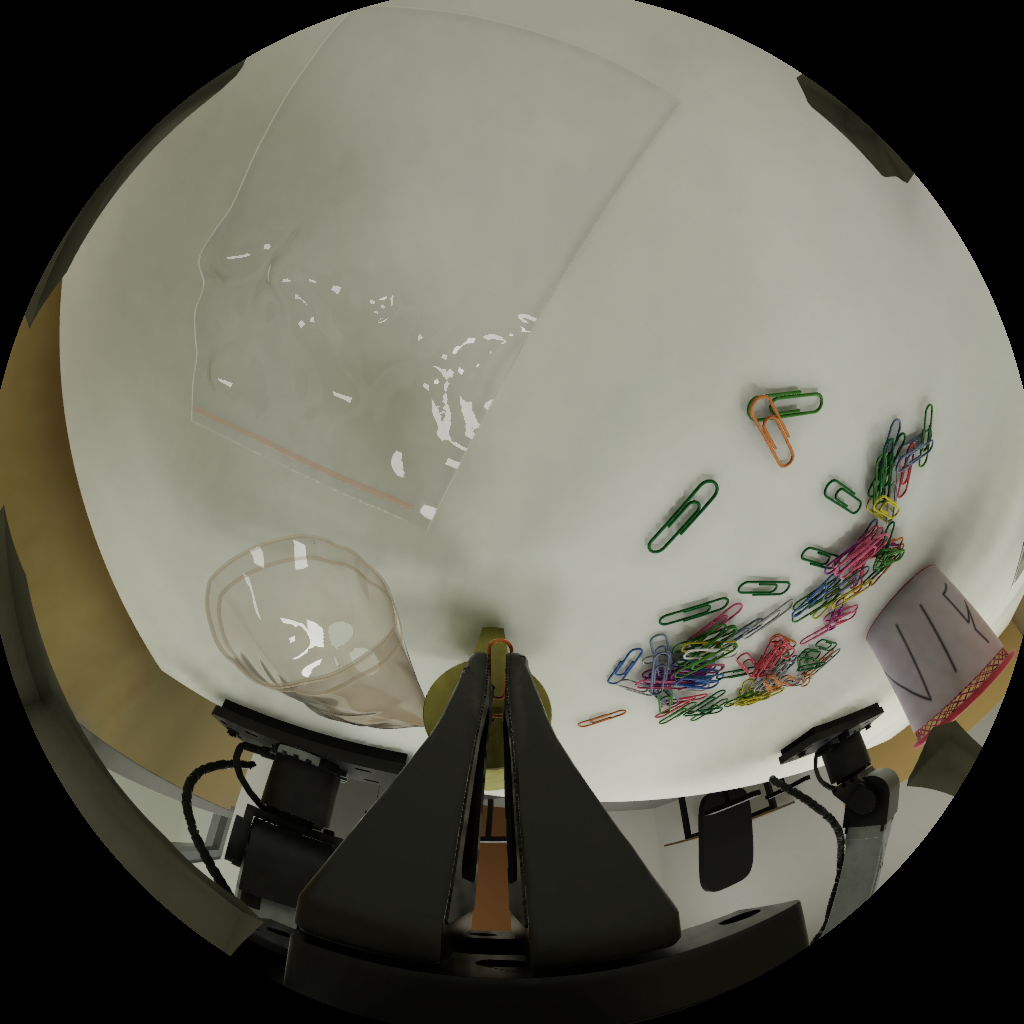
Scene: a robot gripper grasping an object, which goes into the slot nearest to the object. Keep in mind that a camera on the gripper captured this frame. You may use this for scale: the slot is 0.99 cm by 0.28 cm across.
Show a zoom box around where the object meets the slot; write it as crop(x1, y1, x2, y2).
crop(440, 660, 560, 780)
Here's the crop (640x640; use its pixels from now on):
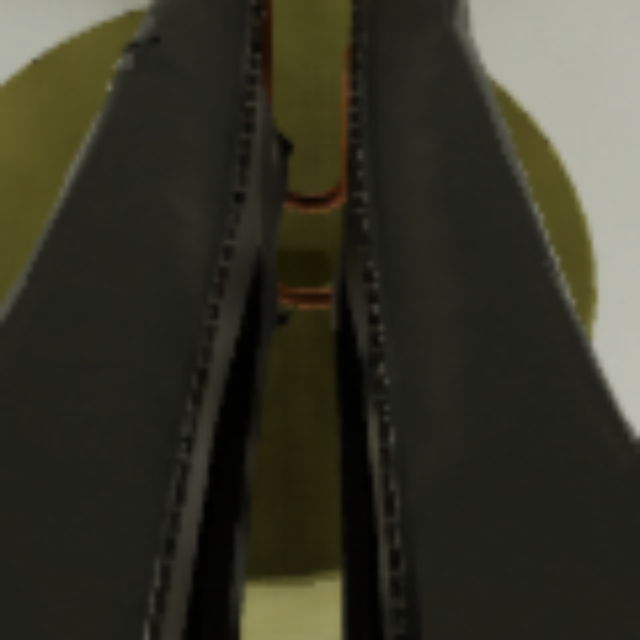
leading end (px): (303, 304)
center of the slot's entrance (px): (251, 266)
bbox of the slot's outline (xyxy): [170, 243, 332, 288]
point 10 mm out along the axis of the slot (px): (248, 195)
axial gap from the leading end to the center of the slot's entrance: 5 mm
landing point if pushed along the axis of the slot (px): (303, 337)
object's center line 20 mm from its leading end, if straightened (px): (305, 147)

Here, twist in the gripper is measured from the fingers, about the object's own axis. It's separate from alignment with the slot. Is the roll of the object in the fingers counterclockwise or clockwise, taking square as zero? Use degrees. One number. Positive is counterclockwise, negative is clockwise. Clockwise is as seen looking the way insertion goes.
-3

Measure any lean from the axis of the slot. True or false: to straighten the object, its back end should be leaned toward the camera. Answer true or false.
true

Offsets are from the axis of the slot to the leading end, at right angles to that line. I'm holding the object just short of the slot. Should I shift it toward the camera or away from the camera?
I should shift it away from the camera.

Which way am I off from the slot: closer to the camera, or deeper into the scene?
Closer to the camera.
